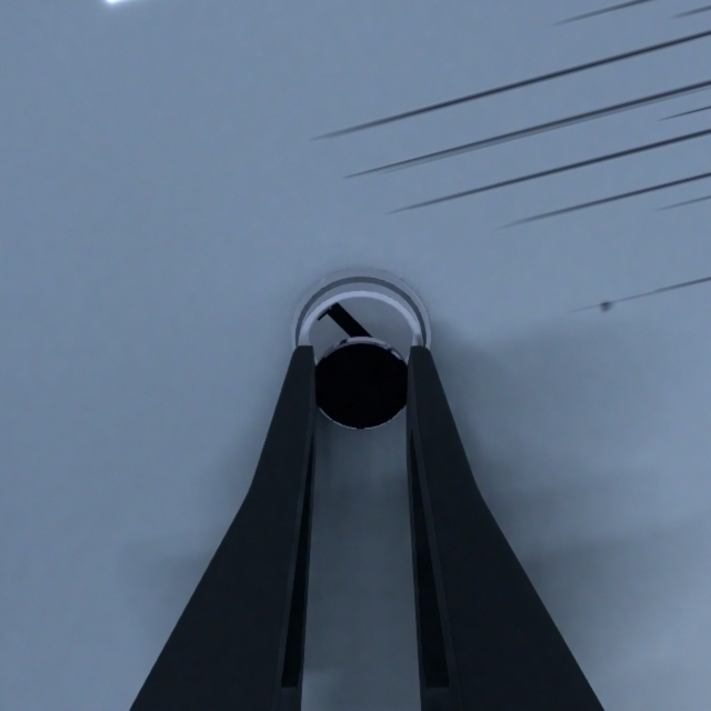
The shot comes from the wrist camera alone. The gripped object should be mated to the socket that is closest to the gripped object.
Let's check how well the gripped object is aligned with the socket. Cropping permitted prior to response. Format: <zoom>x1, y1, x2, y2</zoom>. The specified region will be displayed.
<zoom>220, 240, 480, 500</zoom>
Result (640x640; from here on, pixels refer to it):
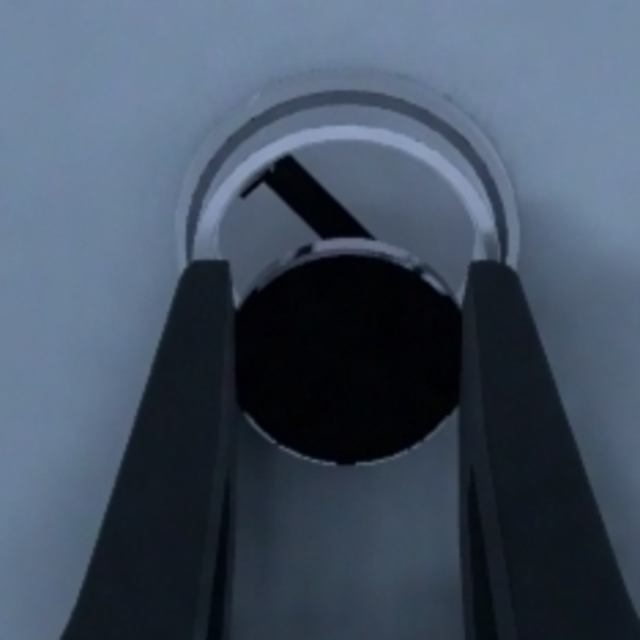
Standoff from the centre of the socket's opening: 2.0 mm
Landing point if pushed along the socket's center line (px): (348, 333)
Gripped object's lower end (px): (348, 344)
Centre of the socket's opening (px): (346, 270)
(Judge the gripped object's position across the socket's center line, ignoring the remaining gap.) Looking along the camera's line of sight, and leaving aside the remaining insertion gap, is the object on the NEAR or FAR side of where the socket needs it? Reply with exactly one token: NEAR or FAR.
FAR
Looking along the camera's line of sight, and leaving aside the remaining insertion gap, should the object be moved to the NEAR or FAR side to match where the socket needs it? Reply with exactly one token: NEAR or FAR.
NEAR
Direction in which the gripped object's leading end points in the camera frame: [0.00, -0.42, 0.91]
